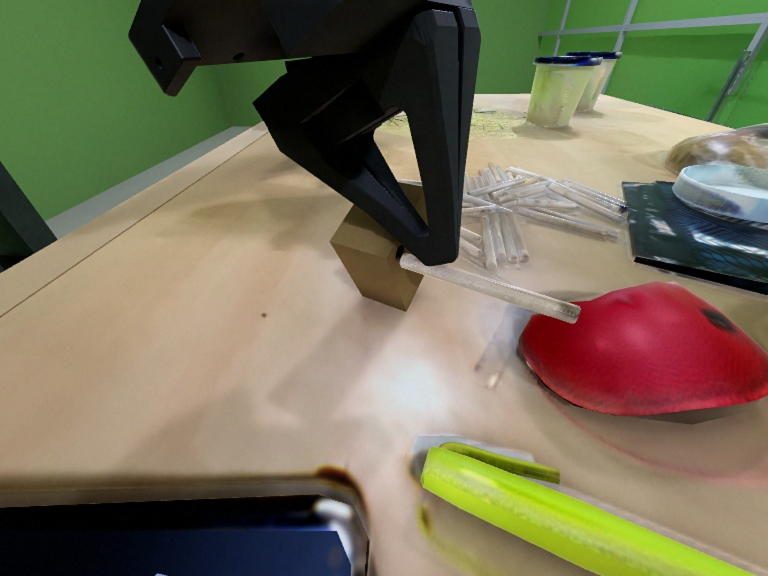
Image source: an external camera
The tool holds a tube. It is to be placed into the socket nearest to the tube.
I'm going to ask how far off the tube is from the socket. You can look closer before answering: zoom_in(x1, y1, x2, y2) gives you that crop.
zoom_in(360, 210, 460, 310)
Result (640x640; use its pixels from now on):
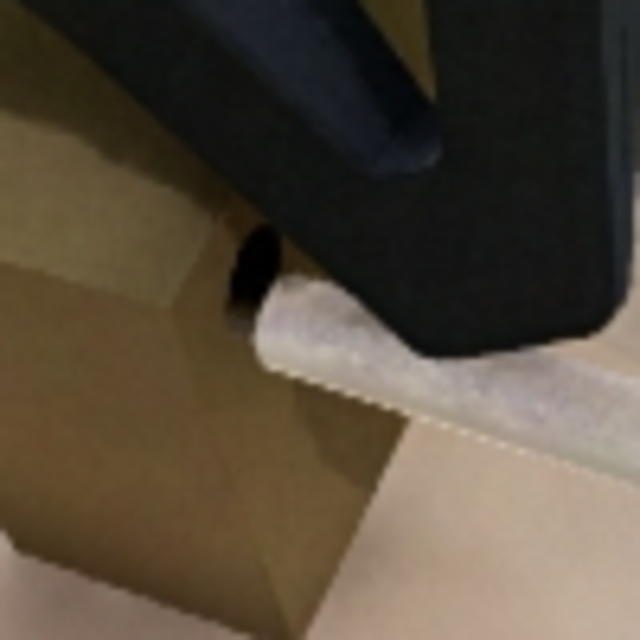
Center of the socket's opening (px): [253, 280]
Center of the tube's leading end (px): [273, 318]
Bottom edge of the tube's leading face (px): [258, 364]
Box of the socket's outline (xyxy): [226, 222, 280, 337]
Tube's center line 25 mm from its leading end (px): [608, 425]
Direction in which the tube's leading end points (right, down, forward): [-0.87, -0.32, 0.38]
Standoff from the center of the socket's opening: 2.8 mm
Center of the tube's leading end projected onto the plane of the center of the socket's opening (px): [238, 307]
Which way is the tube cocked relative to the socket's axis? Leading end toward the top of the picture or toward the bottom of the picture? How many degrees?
Up, 1°
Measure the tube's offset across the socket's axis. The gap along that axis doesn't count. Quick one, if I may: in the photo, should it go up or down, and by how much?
Up, 2.2 mm
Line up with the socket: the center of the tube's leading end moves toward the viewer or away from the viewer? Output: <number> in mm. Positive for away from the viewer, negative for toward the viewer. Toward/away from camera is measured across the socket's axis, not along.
1.4
